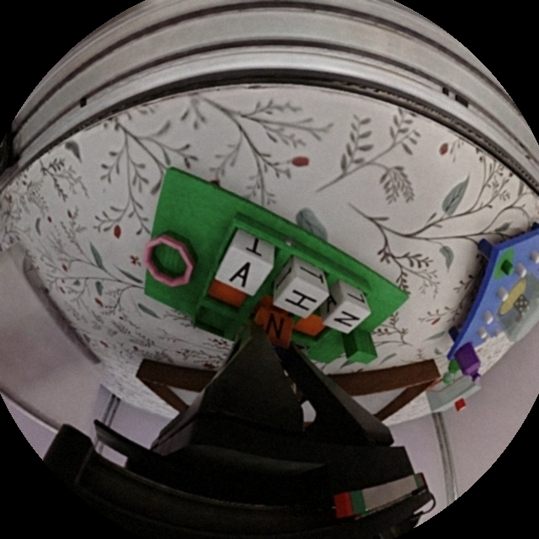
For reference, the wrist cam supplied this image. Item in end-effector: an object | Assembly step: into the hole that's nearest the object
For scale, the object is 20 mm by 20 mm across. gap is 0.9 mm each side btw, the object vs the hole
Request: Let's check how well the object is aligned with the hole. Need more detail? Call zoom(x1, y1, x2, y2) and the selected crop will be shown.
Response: zoom(230, 260, 330, 360)
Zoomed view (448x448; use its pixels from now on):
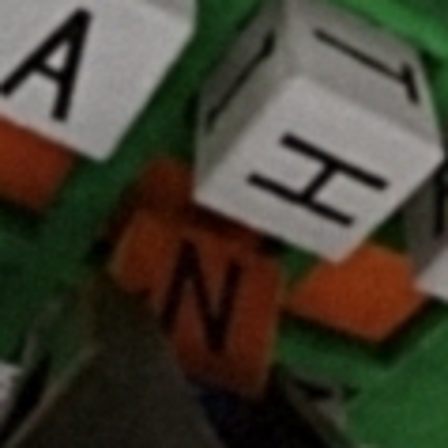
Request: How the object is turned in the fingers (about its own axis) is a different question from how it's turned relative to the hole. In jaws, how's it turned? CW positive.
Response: -13°
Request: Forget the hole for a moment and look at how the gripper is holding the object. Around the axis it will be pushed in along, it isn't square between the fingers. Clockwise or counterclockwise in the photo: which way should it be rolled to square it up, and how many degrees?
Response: clockwise, 13 degrees
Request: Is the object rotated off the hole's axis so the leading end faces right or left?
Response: Right
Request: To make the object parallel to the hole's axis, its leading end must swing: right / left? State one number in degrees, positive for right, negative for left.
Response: -9
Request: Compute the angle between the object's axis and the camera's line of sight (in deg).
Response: 53
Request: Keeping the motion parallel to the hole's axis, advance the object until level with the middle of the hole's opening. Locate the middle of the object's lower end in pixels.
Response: (190, 239)
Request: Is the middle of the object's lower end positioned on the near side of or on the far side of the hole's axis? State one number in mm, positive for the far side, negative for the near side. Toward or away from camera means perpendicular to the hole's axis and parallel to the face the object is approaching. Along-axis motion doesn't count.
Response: -0.4
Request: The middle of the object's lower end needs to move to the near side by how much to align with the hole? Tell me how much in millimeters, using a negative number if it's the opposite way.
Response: -0.4
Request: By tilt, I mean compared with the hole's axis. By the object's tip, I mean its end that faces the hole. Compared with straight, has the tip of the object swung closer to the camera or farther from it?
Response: closer
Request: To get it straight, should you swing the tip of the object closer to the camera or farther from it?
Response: farther
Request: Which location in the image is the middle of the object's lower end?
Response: (188, 272)
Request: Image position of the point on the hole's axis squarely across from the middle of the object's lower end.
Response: (188, 274)
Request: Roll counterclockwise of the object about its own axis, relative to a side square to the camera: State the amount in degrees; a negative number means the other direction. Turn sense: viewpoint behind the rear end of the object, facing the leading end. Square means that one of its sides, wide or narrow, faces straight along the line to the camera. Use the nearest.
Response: -13
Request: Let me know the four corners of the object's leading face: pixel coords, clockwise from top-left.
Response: (143, 199), (290, 261), (226, 334), (95, 281)
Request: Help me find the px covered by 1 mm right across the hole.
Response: 7.4
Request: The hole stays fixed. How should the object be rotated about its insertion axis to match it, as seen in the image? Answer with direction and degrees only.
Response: clockwise 6 degrees
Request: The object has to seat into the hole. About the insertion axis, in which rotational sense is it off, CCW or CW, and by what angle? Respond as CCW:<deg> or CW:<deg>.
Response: CCW:6
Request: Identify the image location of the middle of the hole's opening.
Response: (190, 242)
